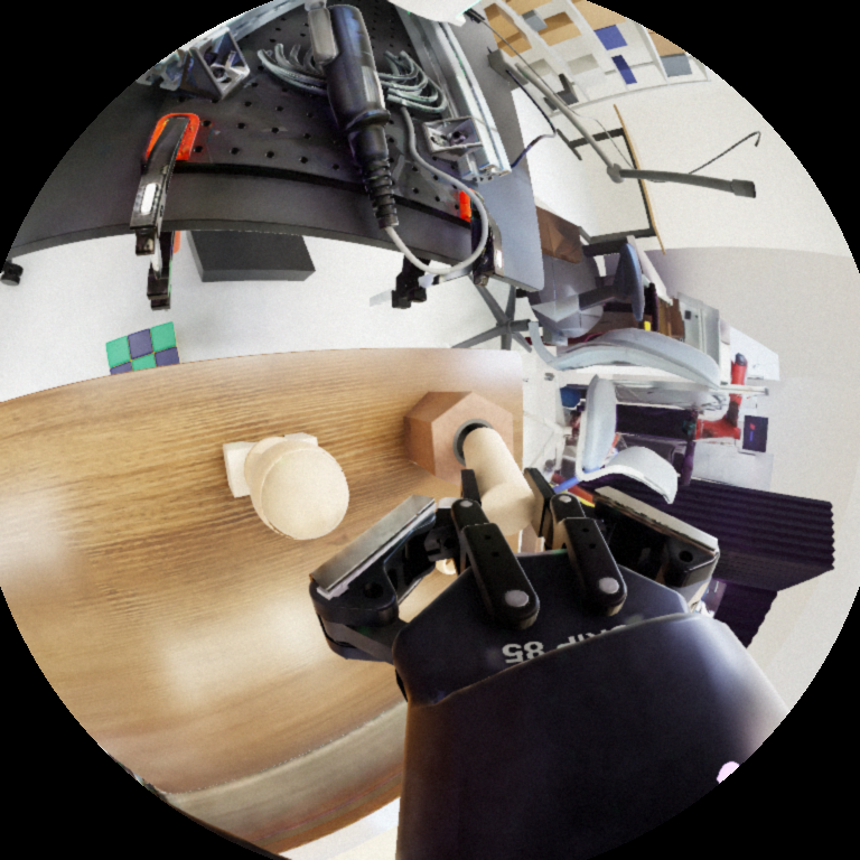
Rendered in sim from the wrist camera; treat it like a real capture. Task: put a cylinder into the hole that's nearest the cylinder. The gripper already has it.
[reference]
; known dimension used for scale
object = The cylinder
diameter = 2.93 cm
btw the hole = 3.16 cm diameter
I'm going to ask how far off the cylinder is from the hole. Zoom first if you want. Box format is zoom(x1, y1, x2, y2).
zoom(410, 380, 600, 570)
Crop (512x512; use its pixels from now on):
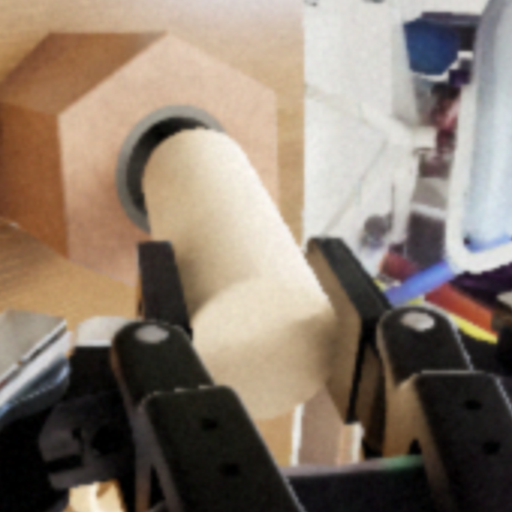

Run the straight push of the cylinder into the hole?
No. Tilt the cylinder's rear end 16.4° up in the image and 16.9° away from the camera, pivoting on its leading end. Then push it straight in.

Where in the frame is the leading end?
(196, 180)

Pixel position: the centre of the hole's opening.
(177, 172)

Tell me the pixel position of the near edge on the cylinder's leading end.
(147, 160)

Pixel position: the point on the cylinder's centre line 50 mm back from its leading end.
(225, 257)

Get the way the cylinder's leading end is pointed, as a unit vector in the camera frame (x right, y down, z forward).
[0.03, -0.29, 0.96]

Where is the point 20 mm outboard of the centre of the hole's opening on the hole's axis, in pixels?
(213, 183)

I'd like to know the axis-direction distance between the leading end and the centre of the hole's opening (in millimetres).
11 mm

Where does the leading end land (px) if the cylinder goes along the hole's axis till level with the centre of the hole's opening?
(178, 174)

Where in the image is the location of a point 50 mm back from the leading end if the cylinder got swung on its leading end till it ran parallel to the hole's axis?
(305, 214)

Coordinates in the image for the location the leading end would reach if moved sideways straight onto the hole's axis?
(195, 177)
